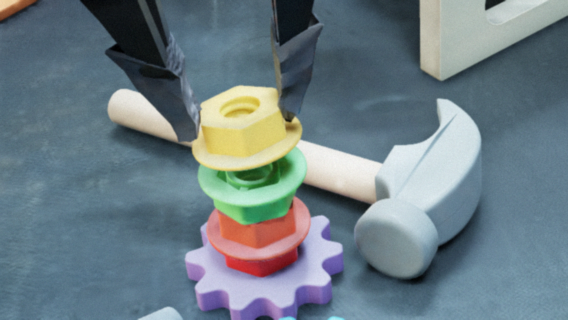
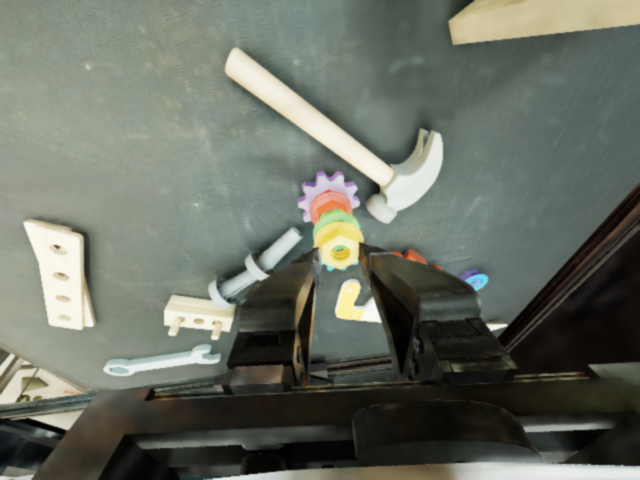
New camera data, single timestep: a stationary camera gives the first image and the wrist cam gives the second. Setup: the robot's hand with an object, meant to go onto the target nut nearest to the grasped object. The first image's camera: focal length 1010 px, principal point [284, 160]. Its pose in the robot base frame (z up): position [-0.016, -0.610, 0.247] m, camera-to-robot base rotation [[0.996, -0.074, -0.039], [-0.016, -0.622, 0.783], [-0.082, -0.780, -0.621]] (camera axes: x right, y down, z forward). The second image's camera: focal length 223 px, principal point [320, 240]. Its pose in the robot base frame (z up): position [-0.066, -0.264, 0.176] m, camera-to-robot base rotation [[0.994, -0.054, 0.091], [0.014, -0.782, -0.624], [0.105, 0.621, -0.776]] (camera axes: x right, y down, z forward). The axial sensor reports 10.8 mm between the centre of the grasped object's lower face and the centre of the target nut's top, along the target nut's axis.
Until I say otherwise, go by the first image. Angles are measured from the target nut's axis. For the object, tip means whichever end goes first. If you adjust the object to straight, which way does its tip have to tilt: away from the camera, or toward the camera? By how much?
Away from the camera, 7 degrees
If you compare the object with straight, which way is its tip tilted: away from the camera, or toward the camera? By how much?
Toward the camera, 7 degrees
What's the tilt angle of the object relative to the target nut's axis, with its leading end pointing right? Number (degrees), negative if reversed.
5
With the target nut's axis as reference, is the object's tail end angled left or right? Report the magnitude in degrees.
5 degrees left
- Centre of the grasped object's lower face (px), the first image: [247, 141]
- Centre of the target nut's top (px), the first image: [252, 167]
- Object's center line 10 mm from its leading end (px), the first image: [241, 113]
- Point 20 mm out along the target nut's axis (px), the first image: [245, 116]
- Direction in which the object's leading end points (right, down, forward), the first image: [0.18, 0.83, 0.52]
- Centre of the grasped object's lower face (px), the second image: [338, 242]
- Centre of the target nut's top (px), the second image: [336, 233]
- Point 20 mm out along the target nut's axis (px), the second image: [341, 251]
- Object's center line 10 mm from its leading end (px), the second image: [339, 251]
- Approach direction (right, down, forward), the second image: [-0.10, -0.62, 0.78]
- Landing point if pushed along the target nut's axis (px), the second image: [336, 233]
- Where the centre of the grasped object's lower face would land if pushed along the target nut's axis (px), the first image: [251, 168]
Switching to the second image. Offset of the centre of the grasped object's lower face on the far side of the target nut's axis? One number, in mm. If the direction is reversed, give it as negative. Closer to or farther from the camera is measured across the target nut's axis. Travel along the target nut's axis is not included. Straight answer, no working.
0.2
